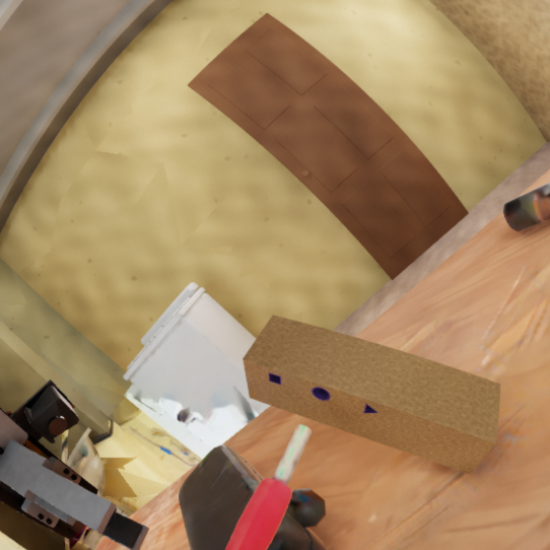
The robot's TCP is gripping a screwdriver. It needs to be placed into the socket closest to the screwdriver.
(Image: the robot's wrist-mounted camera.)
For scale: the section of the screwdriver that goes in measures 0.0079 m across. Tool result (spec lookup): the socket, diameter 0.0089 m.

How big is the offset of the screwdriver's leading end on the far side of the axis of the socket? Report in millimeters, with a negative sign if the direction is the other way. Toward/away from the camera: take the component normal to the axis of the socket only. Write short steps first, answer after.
Leading end at (304, 428), socket at (320, 393)
Gap along the axis ≈ 20.4 mm
Pushed straight in, it lands at (319, 397)
Its miss has a component of 4.2 px away from the camera
Scale that way ≈ 1.12 px/mm
Offset = 4.2 / 1.12 = 3.8 mm
So: 3.8

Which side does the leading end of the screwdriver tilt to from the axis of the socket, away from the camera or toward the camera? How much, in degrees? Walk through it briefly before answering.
If it were straight, the screwdriver would be seen about 60° from end-on
It's seen about 68° from end-on
Its rear end leans 68 - 60 = 8° away from the camera, so its leading end points toward the camera
So: toward, 8°
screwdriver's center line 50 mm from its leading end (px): (259, 520)
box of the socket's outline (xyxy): [312, 387, 329, 399]
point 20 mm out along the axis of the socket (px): (306, 424)
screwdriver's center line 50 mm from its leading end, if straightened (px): (259, 517)
